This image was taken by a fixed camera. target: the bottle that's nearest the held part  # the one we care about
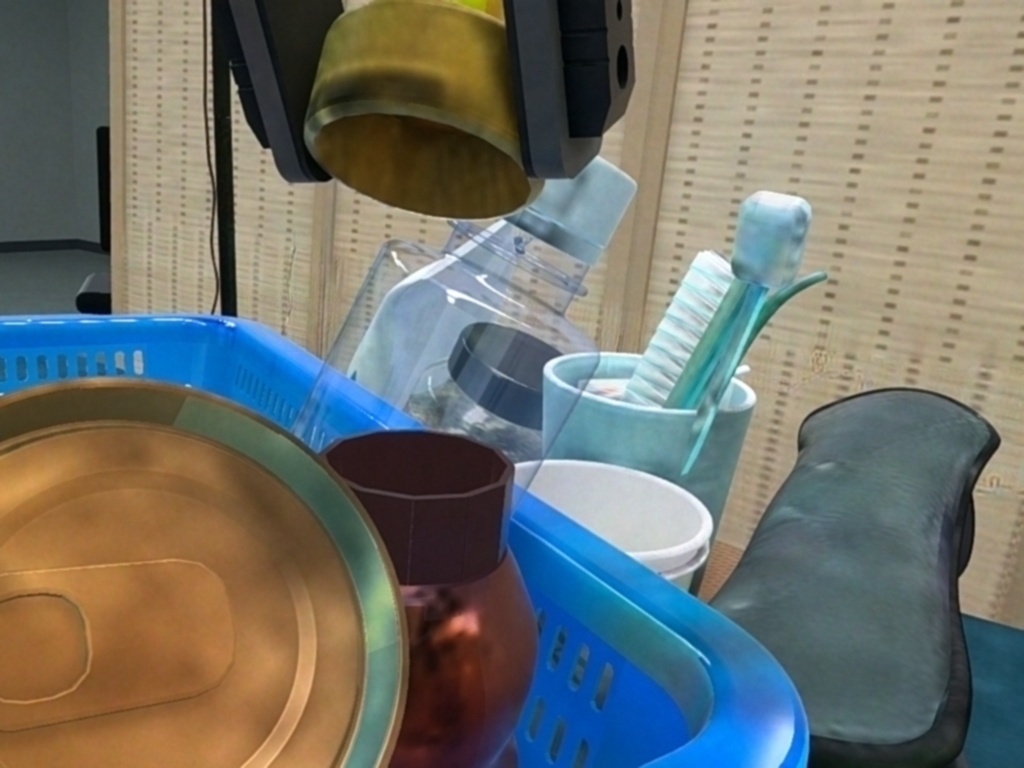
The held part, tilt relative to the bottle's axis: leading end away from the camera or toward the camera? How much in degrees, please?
Toward, 26 deg
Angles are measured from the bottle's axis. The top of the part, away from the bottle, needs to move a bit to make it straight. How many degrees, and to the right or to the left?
8° to the left
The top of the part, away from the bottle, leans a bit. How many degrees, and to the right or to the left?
8° to the right
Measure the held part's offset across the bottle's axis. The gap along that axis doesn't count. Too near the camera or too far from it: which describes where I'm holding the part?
Too far from it.
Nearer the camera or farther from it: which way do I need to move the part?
Nearer the camera.
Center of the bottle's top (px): (417, 459)
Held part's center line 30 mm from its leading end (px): (456, 16)
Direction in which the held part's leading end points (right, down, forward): [-0.17, 0.96, -0.20]
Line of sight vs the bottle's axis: 69 deg
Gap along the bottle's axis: 50 mm
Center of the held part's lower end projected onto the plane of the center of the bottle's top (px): (406, 451)
